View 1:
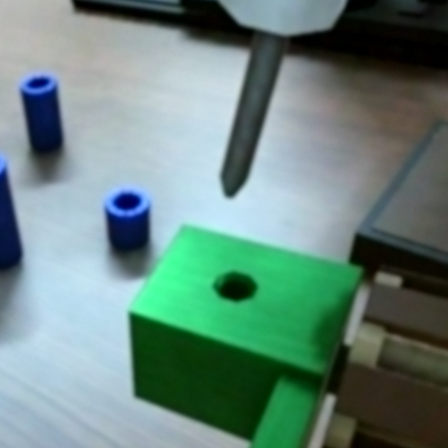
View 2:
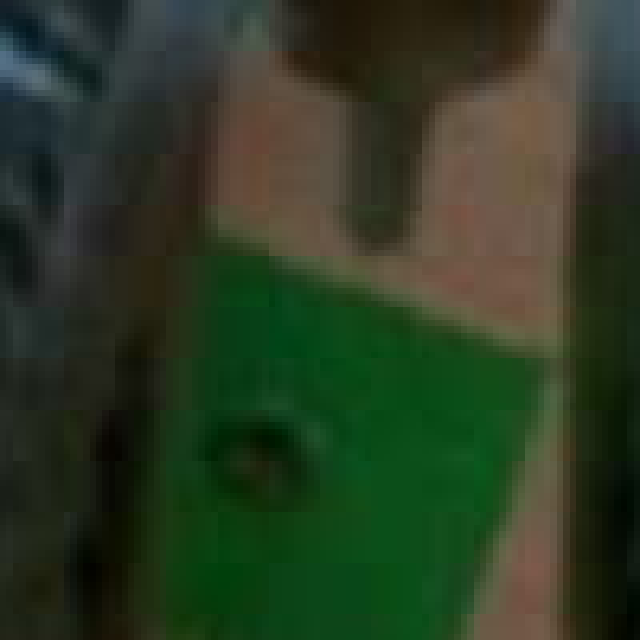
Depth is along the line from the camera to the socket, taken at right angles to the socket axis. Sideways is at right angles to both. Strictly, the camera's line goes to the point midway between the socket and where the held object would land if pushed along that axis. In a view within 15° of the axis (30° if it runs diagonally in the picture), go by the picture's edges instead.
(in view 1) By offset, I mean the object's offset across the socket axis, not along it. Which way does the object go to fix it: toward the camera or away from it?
Away from the camera, 5.8 mm.
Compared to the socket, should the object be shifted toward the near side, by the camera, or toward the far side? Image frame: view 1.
Toward the far side, 5.8 mm.
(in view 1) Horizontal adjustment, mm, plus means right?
2.2 mm
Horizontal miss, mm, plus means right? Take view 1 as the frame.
-2.2 mm
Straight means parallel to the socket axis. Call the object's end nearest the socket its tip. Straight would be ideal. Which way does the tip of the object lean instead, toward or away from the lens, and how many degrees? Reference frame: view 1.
Away from the lens, 2°
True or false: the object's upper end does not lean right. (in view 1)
false
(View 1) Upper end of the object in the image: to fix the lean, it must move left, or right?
left
